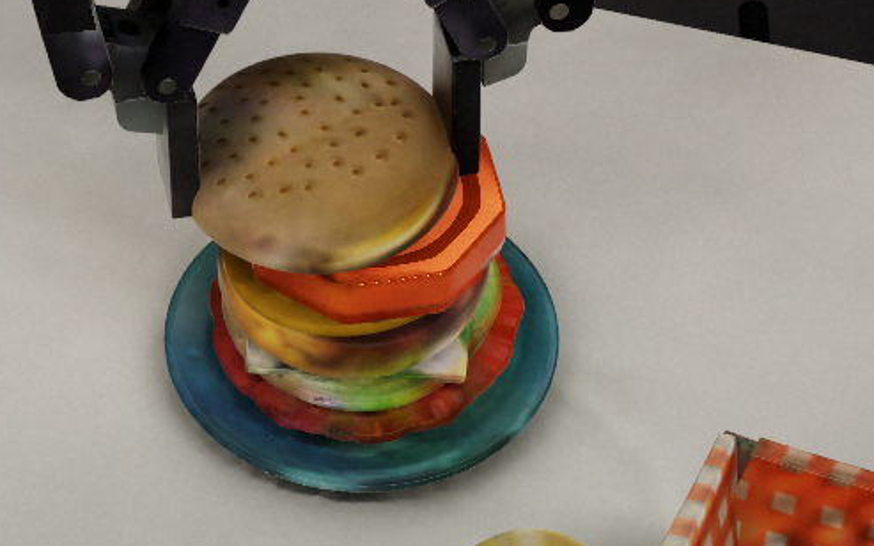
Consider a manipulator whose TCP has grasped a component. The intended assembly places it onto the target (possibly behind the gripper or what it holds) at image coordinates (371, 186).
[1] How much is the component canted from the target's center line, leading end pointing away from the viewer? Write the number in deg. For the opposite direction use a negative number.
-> -3.9
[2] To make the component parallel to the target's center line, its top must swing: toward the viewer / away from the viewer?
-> Toward
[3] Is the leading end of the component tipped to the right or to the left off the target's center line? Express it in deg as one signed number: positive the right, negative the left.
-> 1.2
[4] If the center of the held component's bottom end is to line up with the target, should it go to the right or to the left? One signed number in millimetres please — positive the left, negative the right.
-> -13.2
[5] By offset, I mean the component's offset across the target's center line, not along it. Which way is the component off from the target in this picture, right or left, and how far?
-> Left, 13.2 mm
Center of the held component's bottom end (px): (317, 179)
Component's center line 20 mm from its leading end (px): (316, 117)
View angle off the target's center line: 43.6 deg
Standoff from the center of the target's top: 3.0 mm
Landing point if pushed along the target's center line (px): (317, 187)
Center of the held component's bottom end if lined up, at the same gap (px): (371, 178)
